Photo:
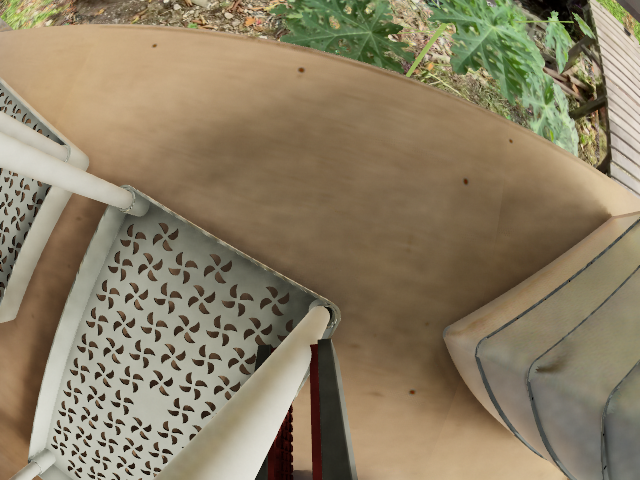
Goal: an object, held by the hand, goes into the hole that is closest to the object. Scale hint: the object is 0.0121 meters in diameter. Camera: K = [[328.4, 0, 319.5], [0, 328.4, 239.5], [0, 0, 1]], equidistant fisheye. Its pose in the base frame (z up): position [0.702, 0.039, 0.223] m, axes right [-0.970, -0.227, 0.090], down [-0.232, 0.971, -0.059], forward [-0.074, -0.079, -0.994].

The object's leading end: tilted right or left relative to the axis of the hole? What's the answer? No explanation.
right
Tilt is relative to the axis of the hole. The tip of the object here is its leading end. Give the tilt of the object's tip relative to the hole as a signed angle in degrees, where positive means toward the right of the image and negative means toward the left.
+12°
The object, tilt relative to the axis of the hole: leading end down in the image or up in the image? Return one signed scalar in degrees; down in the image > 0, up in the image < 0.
0
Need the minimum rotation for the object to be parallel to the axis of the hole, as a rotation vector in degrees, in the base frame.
[3, -11, 0]
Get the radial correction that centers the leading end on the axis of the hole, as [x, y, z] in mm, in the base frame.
[-4.2, 1.0, 0.0]
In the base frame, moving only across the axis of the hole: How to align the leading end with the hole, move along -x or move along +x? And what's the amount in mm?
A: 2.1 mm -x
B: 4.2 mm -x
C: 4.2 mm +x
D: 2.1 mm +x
B
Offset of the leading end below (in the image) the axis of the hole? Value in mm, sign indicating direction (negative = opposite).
-1.9
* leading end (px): (319, 316)
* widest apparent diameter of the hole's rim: 21 px
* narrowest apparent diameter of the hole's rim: 20 px
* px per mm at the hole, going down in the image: 1.6
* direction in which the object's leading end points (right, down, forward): [0.11, 0.05, 0.99]
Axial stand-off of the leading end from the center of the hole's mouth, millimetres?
Can't tell exactly from nearly end-on: about 0 to 12 mm. A side view would help.
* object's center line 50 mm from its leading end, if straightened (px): (329, 336)
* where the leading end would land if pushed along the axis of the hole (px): (317, 313)
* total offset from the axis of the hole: 4.3 mm
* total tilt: 12°
